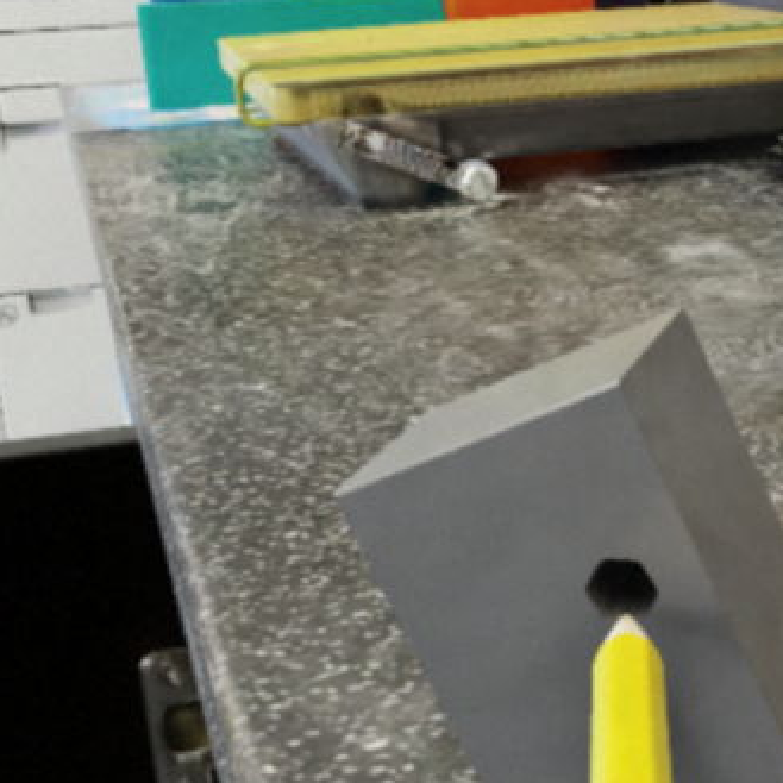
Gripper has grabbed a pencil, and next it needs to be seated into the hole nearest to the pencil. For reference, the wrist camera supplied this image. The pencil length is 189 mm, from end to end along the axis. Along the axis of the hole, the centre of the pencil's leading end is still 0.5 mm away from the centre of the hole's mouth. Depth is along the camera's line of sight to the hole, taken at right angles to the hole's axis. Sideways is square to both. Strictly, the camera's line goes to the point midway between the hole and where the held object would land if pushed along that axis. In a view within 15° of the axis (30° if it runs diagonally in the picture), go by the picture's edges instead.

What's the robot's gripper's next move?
Swing the pencil's rear end 12° left and 9° farther from the camera, pivoting on its leading end. Move the pencil 1.8 mm left and 1.8 mm closer to the camera. Then guide it straight in.
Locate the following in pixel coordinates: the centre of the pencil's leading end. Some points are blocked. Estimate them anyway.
(626, 612)
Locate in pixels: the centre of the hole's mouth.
(621, 591)
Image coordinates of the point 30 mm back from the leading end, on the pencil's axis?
(629, 732)
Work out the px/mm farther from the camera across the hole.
7.7
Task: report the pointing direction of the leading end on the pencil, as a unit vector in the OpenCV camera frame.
[-0.01, -0.31, 0.95]
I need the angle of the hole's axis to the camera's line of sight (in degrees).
28°
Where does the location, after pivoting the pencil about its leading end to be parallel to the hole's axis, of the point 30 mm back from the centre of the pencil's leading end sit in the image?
(552, 737)
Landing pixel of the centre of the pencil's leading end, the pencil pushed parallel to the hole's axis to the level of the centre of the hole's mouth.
(627, 610)
